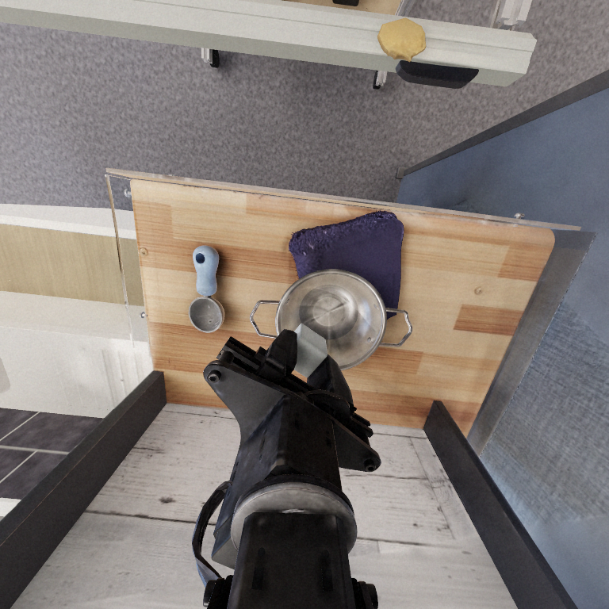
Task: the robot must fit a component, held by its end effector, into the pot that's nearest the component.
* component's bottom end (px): [304, 341]
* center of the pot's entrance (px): [330, 325]
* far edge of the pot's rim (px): [333, 368]
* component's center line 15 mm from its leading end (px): [304, 351]
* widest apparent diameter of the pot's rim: 103 px
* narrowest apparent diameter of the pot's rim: 94 px
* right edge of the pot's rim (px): [383, 321]
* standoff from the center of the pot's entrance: 24.4 mm
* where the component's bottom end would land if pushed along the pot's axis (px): [305, 328]
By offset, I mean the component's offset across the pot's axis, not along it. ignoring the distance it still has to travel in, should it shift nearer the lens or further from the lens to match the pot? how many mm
nearer the lens, 1.5 mm
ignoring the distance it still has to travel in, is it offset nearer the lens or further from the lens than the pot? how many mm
further from the lens, 1.5 mm
